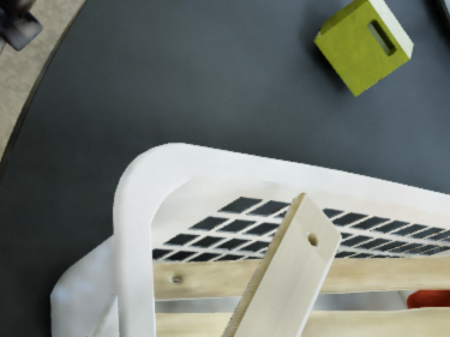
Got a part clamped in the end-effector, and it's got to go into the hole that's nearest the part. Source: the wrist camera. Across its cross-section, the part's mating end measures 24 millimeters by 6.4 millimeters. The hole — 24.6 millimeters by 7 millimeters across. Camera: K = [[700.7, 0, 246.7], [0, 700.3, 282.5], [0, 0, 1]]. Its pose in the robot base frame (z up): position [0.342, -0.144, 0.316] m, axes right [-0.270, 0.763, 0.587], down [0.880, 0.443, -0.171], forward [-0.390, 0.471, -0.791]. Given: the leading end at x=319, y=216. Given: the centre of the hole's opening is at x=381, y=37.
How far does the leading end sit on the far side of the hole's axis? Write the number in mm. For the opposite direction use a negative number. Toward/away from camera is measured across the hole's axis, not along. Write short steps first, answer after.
Leading end at x=319, y=216, hole at x=381, y=37
Gap along the axis ≈ 221.3 mm
Pushed straight in, it lands at x=379, y=41
Its miss has a component of 4.4 px further from the camera
Scale that way ≈ 1.66 px/mm
Offset = 4.4 / 1.66 = 2.7 mm
Final answer: 2.7
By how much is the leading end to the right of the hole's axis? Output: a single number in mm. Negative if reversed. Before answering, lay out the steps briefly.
Leading end at x=319, y=216, hole at x=381, y=37
Gap along the axis ≈ 221.3 mm
Pushed straight in, it lands at x=379, y=41
Its miss has a component of 1.0 px to the left
Scale that way ≈ 1.62 px/mm
Offset = 1.0 / 1.62 = 0.6 mm
Final answer: -0.6
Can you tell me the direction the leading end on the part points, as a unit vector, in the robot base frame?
[-0.87, 0.37, -0.32]
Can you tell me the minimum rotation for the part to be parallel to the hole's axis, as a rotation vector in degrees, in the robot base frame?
[-2, -3, 3]
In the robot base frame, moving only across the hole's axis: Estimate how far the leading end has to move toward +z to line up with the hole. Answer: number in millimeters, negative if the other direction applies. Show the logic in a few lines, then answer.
Move to the right ≈ 0.6 mm, along [0.06, 0.83, 0.55]
Move further from the camera ≈ -2.7 mm, along [0.49, 0.46, -0.74]
z: 0.6 × 0.55 + -2.7 × -0.74 = 2.3 mm
Final answer: 2.3
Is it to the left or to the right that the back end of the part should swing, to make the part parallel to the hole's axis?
right
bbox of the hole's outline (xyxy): [365, 17, 397, 57]
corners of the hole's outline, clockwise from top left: x=365, y=25, x=375, y=17, x=397, y=50, x=388, y=57
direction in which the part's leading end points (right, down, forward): [0.33, -0.55, 0.77]
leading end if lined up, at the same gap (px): x=323, y=210
